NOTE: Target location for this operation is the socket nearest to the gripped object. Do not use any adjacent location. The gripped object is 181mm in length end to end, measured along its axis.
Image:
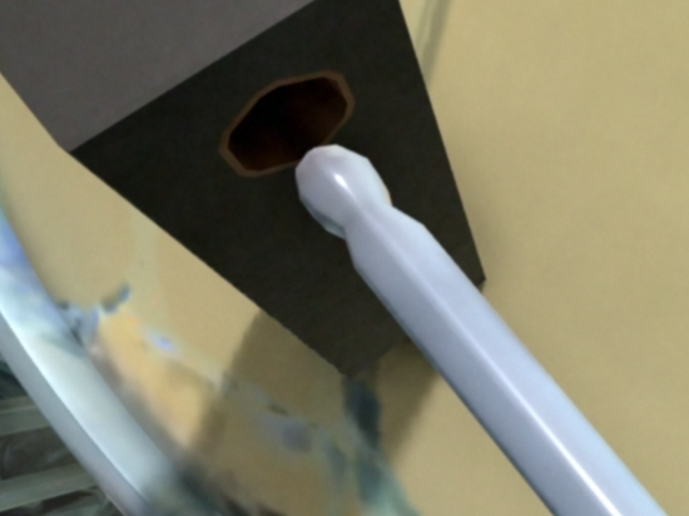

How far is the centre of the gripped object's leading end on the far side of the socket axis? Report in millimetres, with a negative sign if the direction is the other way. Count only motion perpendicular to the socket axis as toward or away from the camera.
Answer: -4
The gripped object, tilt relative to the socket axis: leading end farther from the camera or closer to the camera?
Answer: farther
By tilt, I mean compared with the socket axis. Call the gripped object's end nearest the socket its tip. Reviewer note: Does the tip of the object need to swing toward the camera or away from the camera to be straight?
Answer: The tip needs to swing 11° toward the camera.
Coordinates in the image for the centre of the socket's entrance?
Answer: (290, 125)
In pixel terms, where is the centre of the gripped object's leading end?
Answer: (322, 166)
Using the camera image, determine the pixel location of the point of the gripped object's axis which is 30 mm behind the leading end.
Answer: (537, 426)
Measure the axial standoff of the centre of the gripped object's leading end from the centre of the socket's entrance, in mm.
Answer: 7 mm
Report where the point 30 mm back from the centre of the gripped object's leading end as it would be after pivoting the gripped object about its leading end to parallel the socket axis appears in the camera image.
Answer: (546, 438)
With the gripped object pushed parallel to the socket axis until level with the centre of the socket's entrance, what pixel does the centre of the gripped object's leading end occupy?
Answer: (273, 107)
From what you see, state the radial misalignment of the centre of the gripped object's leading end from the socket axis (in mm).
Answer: 4 mm
